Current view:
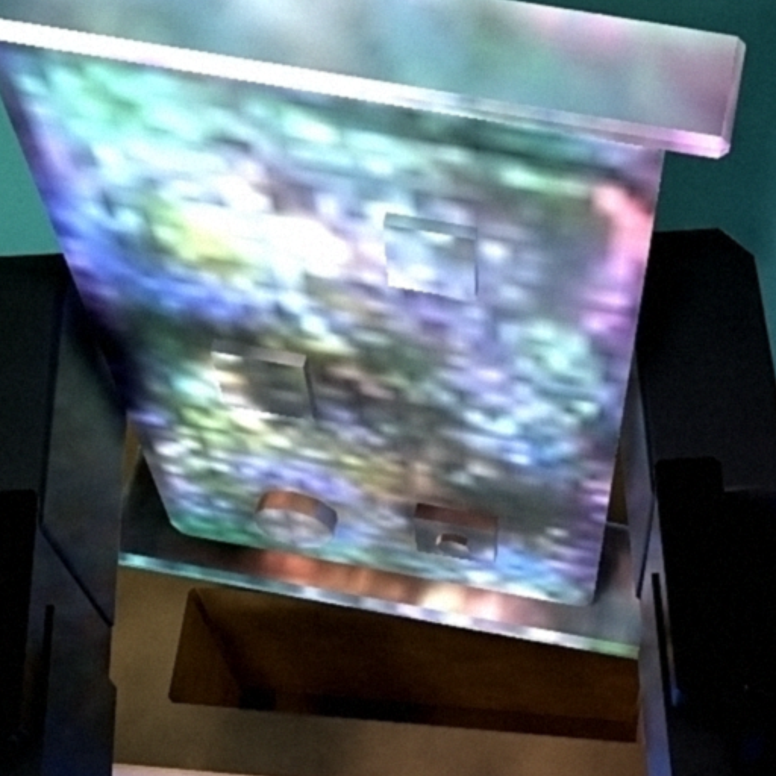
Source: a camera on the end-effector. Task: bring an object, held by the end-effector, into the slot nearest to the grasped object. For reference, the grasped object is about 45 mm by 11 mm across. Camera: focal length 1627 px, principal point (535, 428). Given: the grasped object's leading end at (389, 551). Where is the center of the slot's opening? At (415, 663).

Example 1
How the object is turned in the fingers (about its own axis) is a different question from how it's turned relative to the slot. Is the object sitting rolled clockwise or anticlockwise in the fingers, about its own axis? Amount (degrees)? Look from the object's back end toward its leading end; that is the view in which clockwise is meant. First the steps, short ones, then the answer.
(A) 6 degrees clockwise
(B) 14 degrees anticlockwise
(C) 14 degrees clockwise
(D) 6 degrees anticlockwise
Across its leading end, its midline runs from (125, 503) to (659, 600)
Square in the fingers, that would run from (113, 564) to (661, 539)
So it's rolled about 14° clockwise
Final answer: C
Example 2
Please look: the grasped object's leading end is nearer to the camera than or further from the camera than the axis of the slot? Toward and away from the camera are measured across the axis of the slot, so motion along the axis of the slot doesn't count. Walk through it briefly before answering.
Leading end at (389, 551), slot at (415, 663)
Gap along the axis ≈ 24.6 mm
Pushed straight in, it lands at (409, 648)
Its miss has a component of 16.1 px further from the camera
Scale that way ≈ 9.96 px/mm
Offset = 16.1 / 9.96 = 1.6 mm
Final answer: further
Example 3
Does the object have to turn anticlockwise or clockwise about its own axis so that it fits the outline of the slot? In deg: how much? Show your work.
Across its leading end, its midline runs from (125, 503) to (659, 600)
Matched to the slot, that would run from (118, 526) to (662, 577)
So it's rolled about 5° clockwise
Final answer: anticlockwise, 5 degrees
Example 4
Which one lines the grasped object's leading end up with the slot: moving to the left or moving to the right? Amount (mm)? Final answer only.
right, 0.3 mm
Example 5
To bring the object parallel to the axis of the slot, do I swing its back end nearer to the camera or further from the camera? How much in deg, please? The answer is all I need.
nearer, 1 degree
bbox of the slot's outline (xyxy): [166, 586, 657, 744]
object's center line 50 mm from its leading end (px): (344, 185)
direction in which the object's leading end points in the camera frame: [-0.03, 0.47, 0.88]
